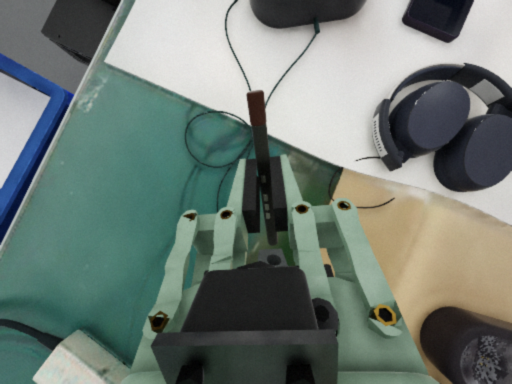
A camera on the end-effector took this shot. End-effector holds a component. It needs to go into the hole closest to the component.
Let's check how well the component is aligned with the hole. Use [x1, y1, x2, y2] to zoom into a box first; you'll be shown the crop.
[230, 190, 330, 290]
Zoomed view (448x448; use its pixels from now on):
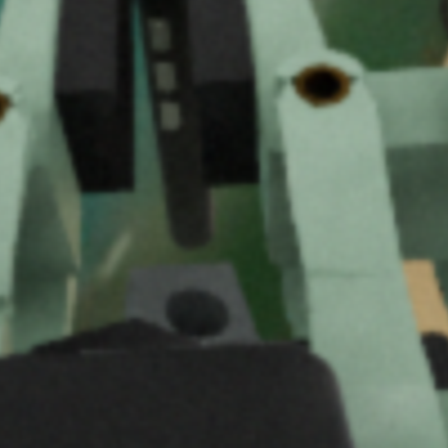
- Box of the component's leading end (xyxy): [169, 216, 216, 252]
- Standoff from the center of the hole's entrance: 23.3 mm
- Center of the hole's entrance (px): (197, 313)
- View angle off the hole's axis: 45°
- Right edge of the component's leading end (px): (216, 235)
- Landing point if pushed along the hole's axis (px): (182, 311)
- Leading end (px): (192, 234)
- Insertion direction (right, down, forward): [-0.07, 0.89, 0.44]
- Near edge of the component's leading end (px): (190, 252)
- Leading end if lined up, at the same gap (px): (208, 235)
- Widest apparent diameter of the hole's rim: 66 px
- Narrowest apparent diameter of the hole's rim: 48 px

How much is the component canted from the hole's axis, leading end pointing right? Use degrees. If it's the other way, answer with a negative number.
10

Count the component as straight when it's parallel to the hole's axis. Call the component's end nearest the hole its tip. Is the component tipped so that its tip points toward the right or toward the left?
Its tip points toward the right.

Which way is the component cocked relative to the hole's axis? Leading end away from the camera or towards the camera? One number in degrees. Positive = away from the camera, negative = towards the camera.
9

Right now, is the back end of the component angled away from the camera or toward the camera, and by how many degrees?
Toward the camera, 9 degrees
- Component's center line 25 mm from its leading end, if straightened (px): (205, 141)
